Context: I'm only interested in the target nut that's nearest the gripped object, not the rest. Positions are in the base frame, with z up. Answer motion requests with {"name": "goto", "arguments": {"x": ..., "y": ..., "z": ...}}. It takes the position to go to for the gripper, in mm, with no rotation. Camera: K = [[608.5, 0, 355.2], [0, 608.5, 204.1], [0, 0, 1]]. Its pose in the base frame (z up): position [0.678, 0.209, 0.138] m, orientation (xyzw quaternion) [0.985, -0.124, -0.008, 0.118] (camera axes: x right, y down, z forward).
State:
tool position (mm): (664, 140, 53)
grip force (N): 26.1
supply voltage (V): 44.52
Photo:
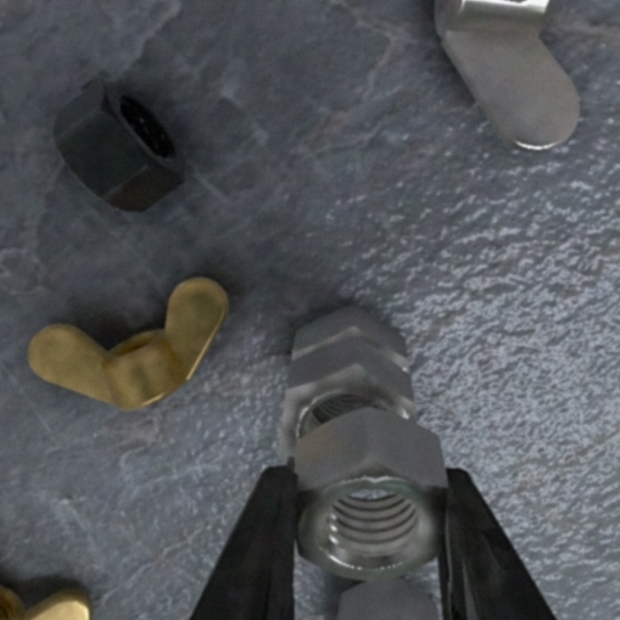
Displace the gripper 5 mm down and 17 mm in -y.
{"name": "goto", "arguments": {"x": 664, "y": 123, "z": 48}}
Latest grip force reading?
26.1 N
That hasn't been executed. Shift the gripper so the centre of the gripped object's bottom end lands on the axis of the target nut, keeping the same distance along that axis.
{"name": "goto", "arguments": {"x": 661, "y": 143, "z": 53}}
